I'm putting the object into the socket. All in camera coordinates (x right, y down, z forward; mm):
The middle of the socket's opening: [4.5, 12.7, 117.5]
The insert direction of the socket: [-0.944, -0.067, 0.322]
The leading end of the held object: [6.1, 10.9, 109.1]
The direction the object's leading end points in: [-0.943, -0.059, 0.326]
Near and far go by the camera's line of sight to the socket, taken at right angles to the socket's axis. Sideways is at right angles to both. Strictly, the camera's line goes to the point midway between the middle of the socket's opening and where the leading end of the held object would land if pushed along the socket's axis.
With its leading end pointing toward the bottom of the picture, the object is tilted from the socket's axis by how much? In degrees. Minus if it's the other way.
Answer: 0
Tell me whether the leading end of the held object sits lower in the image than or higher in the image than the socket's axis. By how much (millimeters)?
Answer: higher, 1.1 mm
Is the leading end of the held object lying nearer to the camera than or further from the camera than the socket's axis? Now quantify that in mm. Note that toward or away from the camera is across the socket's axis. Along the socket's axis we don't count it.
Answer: nearer, 7.7 mm
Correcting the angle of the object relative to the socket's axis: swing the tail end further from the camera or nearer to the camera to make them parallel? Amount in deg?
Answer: 0°
